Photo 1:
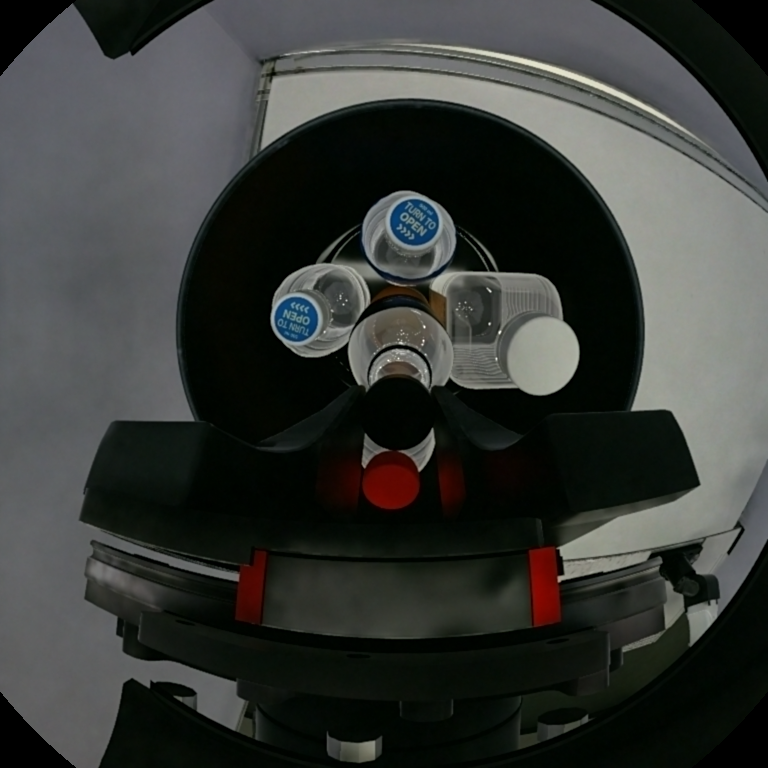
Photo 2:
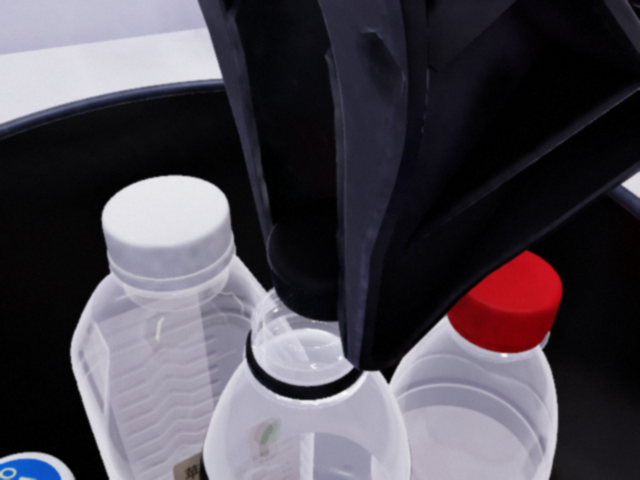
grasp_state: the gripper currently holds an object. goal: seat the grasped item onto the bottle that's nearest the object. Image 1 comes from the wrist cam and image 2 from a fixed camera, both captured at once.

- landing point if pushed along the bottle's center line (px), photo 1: (398, 401)
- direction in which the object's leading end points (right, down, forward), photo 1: [0.06, -0.15, 0.99]
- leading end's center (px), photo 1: (397, 409)

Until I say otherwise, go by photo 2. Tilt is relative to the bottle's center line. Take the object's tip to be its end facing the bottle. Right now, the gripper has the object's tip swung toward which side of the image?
Right

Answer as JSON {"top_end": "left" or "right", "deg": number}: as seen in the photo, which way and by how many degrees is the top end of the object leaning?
{"top_end": "left", "deg": 8}
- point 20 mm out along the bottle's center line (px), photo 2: (309, 246)

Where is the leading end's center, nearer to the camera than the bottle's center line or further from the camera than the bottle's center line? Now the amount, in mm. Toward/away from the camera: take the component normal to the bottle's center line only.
further, 3.8 mm

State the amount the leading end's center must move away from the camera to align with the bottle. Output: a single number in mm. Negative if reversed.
-3.8
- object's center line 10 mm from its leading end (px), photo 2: (332, 241)
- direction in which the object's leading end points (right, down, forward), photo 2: [0.12, 0.73, 0.67]
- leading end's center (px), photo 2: (336, 272)
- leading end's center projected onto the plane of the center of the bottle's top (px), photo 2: (335, 301)

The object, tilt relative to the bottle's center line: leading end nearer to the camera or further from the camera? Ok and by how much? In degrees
further, 5 degrees

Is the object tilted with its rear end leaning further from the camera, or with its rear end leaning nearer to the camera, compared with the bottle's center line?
nearer
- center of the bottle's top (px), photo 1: (398, 385)
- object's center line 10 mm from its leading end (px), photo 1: (397, 414)
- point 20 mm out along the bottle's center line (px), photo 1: (397, 401)
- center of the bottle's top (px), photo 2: (308, 311)
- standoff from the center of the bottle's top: 9.5 mm

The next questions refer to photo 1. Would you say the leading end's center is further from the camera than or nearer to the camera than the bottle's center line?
further

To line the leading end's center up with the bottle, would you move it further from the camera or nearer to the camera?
nearer
